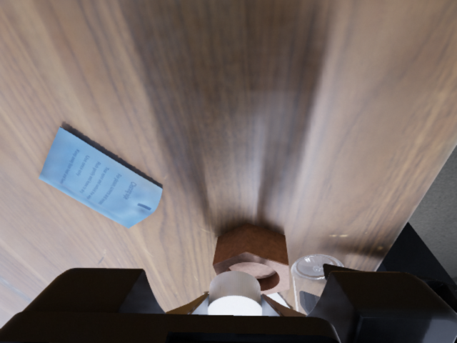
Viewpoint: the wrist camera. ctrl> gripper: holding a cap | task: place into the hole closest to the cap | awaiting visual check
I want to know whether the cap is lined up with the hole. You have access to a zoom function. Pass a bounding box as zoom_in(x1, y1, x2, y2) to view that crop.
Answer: zoom_in(180, 203, 320, 343)
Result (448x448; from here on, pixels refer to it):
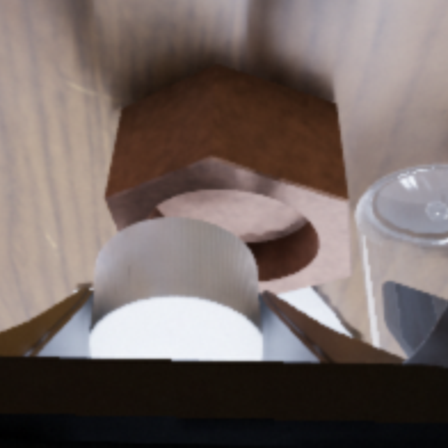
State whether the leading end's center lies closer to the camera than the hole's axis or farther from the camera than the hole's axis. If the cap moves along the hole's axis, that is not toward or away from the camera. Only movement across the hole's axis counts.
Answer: Closer
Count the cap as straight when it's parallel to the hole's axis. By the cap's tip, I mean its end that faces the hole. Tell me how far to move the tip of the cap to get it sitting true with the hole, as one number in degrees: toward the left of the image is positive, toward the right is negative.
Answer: -6°
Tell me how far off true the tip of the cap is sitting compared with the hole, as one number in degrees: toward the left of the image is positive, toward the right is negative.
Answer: 6°
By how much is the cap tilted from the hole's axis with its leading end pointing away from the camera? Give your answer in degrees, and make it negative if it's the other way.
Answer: 10
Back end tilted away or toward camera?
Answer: toward
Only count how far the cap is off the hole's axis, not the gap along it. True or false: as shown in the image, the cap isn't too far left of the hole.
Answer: False
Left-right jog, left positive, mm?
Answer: -12.5 mm
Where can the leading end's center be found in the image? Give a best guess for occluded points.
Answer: [175, 272]
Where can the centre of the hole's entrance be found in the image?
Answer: [230, 239]
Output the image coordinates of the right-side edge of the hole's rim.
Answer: [318, 249]
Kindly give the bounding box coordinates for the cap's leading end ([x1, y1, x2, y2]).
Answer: [94, 216, 256, 323]
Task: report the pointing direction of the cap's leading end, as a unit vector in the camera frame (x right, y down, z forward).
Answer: [0.03, -0.43, 0.90]
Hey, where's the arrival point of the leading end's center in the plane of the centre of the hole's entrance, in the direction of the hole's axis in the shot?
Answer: [180, 221]
